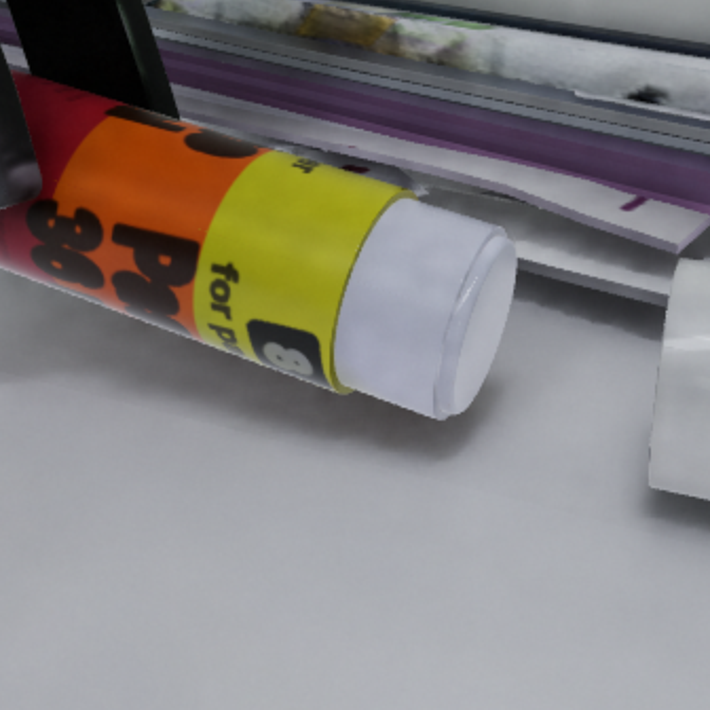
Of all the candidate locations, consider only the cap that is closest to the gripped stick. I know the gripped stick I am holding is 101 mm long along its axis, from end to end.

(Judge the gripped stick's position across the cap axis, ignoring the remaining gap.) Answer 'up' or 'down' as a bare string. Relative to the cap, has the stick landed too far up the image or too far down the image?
up
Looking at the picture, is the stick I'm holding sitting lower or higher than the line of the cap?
higher
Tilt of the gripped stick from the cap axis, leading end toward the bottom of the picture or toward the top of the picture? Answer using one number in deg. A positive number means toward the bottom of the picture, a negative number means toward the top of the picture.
8
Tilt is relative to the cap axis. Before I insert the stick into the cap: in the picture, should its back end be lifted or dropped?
Dropped
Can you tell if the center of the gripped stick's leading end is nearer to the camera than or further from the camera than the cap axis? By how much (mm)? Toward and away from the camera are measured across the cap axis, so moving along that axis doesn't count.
Can't tell exactly from this view: probably between 10.0 mm nearer and 8.0 mm further. I'd look again from closer, or from another side.
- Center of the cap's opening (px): [666, 370]
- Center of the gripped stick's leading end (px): [487, 327]
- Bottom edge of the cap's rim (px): [651, 479]
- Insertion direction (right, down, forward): [0.96, 0.11, -0.27]
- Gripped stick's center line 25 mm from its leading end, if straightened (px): [316, 297]
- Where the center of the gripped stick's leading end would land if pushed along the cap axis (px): [667, 358]
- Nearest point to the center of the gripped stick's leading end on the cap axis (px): [486, 338]
